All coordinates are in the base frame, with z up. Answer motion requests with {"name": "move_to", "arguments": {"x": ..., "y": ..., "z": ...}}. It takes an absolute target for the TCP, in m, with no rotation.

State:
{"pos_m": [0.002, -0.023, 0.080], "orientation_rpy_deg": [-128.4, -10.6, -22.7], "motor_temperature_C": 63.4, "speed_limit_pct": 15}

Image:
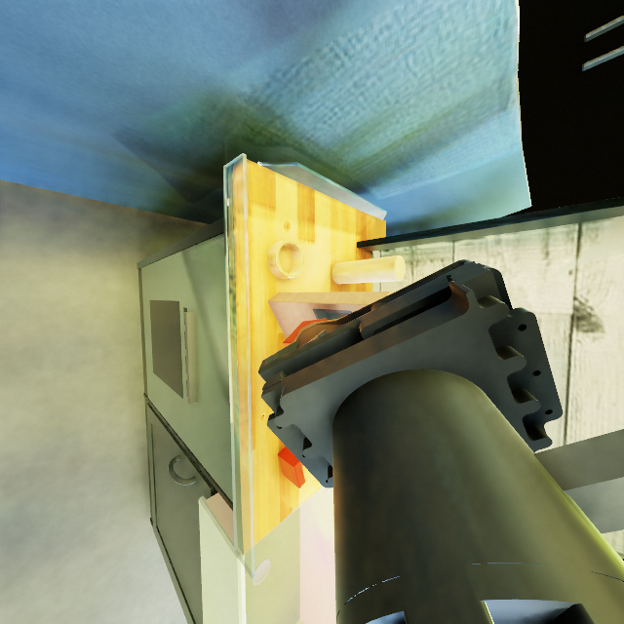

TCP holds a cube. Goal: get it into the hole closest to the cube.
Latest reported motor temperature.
63.4 C
